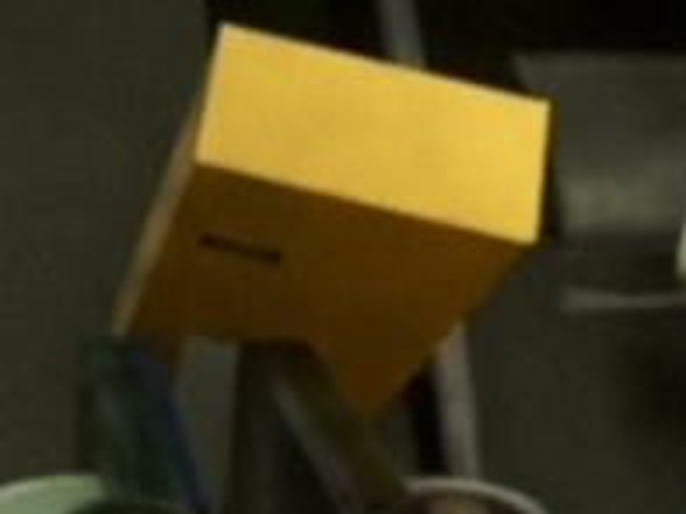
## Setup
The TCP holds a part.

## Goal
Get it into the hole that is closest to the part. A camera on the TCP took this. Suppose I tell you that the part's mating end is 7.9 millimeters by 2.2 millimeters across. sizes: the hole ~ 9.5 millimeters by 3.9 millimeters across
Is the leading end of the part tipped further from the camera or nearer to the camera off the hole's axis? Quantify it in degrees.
nearer, 16.4 degrees

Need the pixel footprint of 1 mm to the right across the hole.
9.0

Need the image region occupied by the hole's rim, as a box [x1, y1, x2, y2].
[197, 234, 282, 264]

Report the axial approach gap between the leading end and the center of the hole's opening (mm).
16 mm

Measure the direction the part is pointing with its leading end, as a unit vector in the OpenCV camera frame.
[0.22, -0.95, 0.21]

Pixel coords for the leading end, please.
[219, 340]

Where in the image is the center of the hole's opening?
[240, 249]

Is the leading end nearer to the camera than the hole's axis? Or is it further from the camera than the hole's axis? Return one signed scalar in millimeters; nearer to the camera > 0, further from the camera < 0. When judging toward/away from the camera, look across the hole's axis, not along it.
10

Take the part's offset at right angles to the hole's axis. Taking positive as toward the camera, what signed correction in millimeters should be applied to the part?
-10 mm

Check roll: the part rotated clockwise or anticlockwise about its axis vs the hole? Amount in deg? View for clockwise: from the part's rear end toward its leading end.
clockwise, 2.2 degrees

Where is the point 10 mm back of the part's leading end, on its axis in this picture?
[200, 437]

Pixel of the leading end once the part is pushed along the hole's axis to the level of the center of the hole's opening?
[243, 208]
